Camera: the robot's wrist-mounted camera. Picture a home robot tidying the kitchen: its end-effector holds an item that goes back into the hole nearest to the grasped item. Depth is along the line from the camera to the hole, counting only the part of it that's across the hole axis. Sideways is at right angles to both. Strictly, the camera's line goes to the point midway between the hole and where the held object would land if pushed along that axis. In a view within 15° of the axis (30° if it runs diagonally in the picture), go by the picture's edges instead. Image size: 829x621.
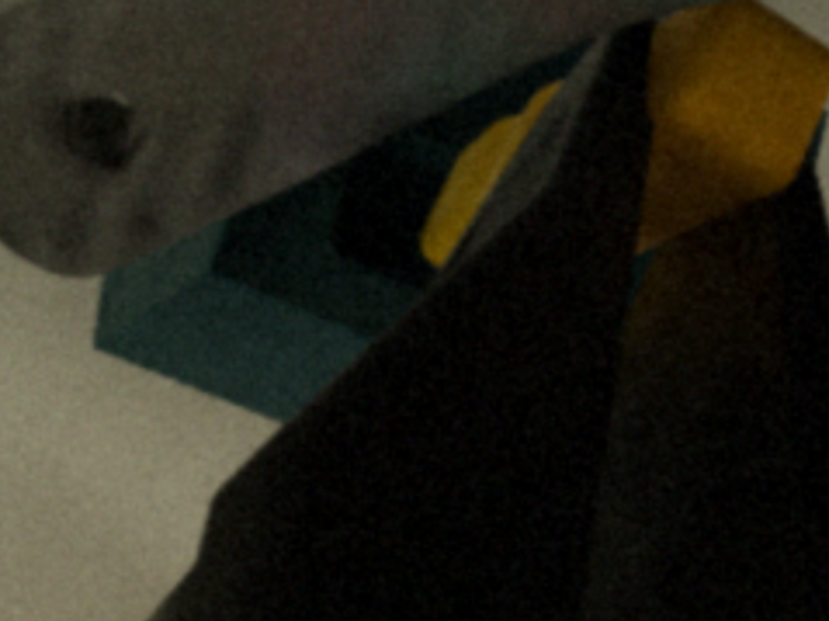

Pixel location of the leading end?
[481, 231]
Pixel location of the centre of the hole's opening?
[416, 208]
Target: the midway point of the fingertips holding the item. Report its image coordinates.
[678, 107]
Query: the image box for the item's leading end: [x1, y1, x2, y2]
[406, 149, 553, 313]
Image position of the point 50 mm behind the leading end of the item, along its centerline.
[744, 88]
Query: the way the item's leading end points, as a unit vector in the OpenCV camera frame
[-0.43, 0.30, 0.85]
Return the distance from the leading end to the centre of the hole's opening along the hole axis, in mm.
2.0 mm
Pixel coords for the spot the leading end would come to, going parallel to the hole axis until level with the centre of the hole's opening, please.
[472, 235]
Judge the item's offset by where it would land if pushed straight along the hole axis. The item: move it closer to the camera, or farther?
Closer
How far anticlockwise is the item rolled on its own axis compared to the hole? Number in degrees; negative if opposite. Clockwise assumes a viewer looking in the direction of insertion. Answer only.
-8
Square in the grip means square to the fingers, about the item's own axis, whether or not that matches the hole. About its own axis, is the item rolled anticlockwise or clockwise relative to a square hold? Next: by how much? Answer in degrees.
clockwise, 2°
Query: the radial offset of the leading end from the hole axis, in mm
5.8 mm
